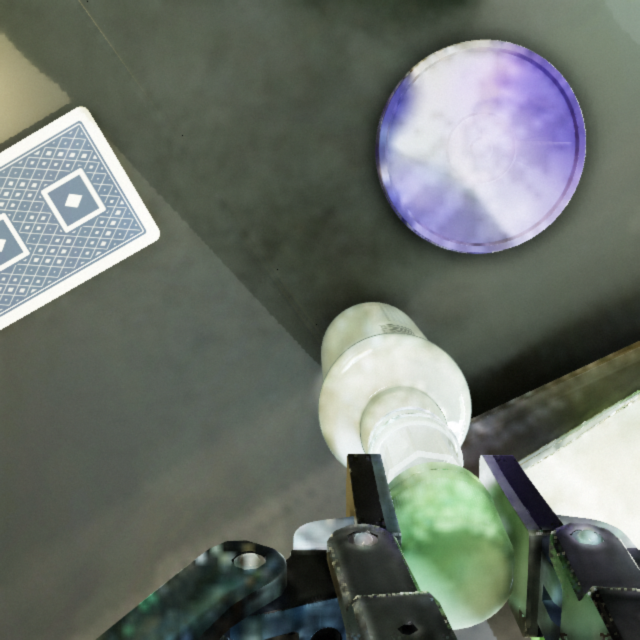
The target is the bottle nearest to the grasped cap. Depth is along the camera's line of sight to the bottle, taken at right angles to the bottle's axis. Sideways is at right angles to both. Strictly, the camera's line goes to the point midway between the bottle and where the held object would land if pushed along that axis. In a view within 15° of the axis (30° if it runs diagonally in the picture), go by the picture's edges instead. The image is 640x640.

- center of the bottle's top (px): [427, 492]
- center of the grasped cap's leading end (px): [433, 512]
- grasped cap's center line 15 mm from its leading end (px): [446, 553]
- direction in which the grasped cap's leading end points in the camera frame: [-0.02, -0.30, 0.95]
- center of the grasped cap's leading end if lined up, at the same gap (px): [434, 511]
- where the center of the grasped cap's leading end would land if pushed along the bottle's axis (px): [425, 492]

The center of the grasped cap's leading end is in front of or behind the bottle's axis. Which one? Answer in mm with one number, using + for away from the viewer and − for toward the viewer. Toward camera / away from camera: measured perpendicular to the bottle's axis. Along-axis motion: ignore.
0.1

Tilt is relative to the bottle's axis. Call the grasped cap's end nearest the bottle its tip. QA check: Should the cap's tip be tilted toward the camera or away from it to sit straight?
The tip should be tilted 7° away from the camera.

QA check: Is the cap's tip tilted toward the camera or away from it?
The tip is tilted 7° toward the camera.
